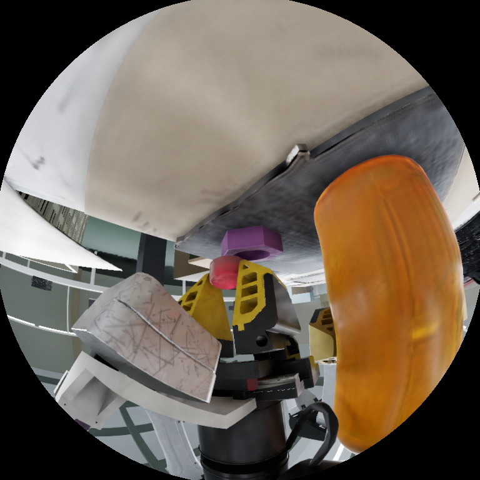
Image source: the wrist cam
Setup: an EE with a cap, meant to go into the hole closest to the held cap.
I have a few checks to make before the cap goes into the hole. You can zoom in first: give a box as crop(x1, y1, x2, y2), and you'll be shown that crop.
crop(150, 210, 290, 350)
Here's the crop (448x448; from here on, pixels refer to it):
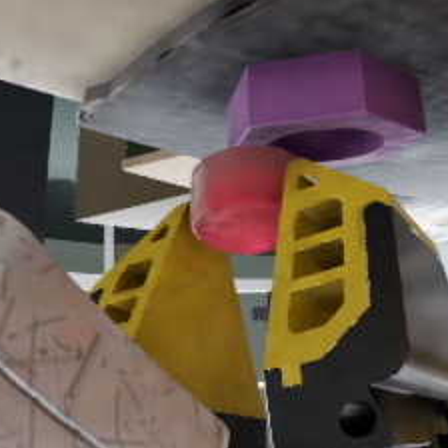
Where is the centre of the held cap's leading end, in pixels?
(249, 176)
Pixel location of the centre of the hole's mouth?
(325, 147)
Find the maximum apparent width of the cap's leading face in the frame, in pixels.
117 px
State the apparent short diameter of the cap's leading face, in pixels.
62 px
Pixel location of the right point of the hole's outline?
(384, 143)
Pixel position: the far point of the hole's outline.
(322, 161)
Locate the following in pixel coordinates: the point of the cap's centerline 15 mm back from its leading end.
(252, 225)
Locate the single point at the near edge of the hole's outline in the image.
(328, 128)
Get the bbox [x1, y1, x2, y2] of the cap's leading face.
[191, 142, 308, 204]
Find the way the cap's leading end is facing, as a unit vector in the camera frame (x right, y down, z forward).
[-0.08, -0.76, 0.64]
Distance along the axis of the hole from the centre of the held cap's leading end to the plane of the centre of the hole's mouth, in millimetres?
7.8 mm
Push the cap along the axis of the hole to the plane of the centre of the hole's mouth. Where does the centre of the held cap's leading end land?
(248, 148)
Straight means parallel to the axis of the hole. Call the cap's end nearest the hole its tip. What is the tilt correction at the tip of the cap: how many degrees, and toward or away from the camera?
19° toward the camera
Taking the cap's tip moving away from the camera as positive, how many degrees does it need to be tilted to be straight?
-19°
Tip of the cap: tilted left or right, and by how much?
Left by 2°
